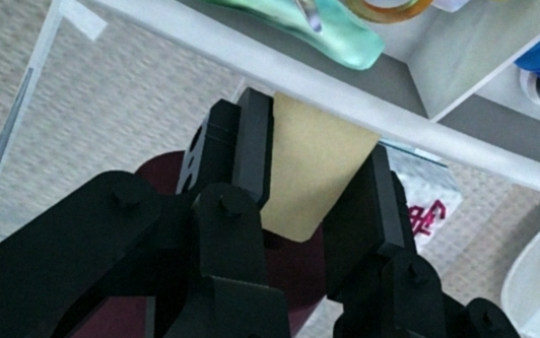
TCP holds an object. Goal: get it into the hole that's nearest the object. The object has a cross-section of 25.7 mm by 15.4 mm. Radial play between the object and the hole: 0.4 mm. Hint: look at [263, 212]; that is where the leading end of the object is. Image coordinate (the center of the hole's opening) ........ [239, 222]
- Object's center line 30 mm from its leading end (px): [321, 124]
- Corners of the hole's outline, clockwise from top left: [192, 191], [277, 213], [285, 252], [195, 232]
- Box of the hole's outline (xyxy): [192, 191, 285, 252]
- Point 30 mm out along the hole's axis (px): [288, 140]
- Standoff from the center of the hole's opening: 14 mm
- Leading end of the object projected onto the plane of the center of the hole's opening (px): [240, 249]
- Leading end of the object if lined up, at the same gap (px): [260, 186]
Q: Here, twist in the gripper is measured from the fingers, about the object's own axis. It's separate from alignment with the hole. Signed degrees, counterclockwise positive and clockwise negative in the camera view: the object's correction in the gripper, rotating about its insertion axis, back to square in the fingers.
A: 2°
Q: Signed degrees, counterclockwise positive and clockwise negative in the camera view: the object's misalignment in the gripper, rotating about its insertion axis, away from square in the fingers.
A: -2°
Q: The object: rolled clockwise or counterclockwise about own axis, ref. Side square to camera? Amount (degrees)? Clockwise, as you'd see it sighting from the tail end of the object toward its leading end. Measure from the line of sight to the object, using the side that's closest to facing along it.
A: Counterclockwise, 19°
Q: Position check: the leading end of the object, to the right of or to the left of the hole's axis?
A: Right
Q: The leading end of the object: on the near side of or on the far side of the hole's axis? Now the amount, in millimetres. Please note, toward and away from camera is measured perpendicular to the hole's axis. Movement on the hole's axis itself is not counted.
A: Near side, 10 mm
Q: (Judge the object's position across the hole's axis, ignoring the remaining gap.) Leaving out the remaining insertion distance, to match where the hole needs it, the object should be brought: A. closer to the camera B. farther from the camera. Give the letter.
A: B
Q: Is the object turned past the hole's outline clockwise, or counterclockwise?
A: clockwise
